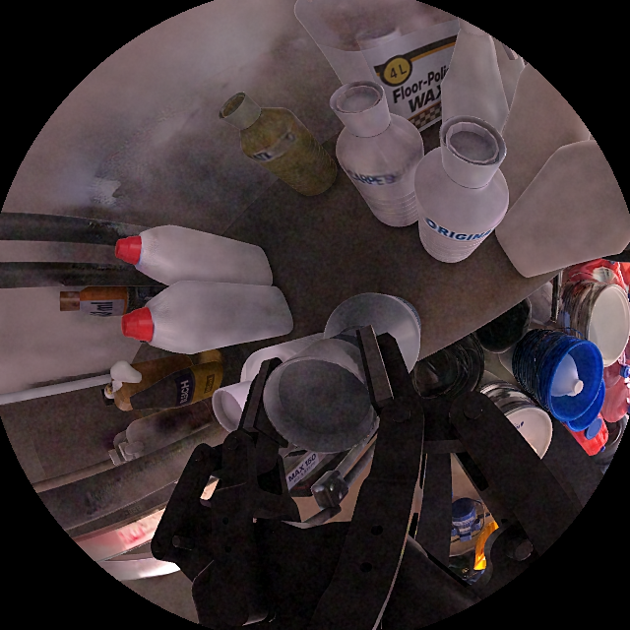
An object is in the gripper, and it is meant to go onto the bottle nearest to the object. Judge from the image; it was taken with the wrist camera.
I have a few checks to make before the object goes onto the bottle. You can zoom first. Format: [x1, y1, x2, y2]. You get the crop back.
[260, 290, 420, 450]
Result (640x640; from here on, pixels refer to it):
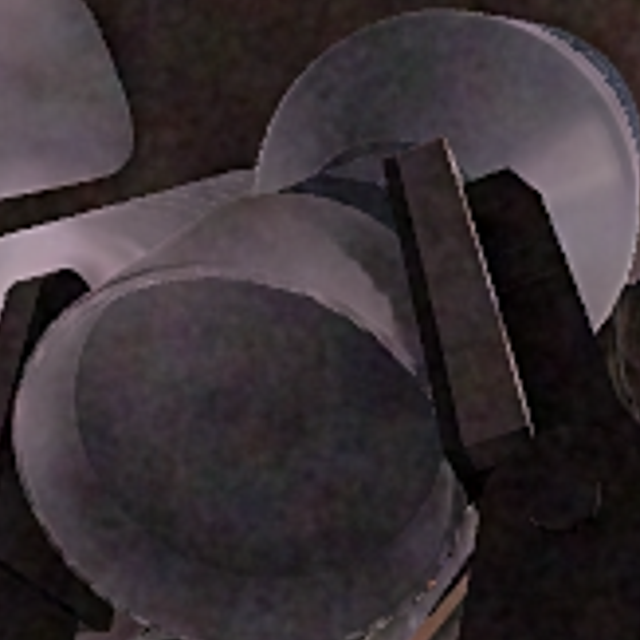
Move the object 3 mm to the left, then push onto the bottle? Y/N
No. Swing the object's rear end 12° to the left and 5° toward the top of the picture, pivoting on its leading end. Then make that move, and guide it straight on.
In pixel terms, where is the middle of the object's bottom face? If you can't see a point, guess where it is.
(291, 341)
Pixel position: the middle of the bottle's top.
(336, 289)
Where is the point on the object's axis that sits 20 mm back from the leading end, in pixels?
(256, 419)
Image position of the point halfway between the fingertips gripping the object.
(250, 299)
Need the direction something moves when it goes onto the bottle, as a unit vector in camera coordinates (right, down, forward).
[0.45, -0.06, 0.89]
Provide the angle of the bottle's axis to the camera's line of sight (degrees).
25
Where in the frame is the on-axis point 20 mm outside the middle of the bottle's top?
(282, 329)
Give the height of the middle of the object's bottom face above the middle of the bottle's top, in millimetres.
23
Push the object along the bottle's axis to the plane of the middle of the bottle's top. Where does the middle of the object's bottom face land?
(352, 293)
